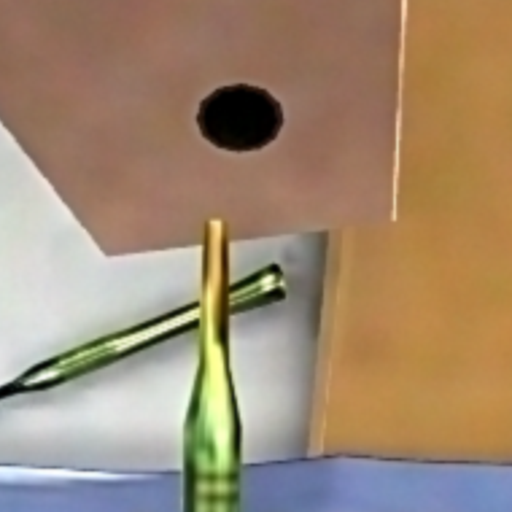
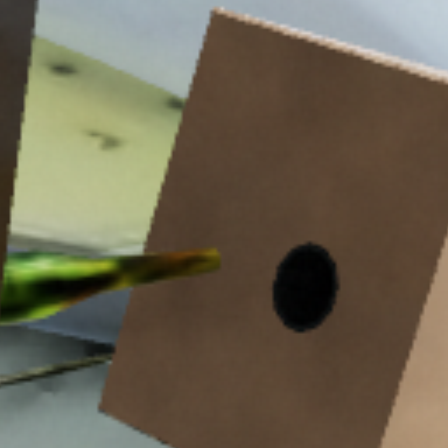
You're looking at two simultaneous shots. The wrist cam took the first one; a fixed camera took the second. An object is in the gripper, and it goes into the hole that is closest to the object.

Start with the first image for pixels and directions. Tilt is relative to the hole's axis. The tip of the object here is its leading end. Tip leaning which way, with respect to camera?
Toward the camera.
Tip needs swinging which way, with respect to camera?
Away from the camera.
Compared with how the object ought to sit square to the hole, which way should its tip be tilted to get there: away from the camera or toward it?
Away from the camera
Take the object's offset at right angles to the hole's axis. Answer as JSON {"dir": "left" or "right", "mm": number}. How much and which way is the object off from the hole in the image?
{"dir": "left", "mm": 2.8}
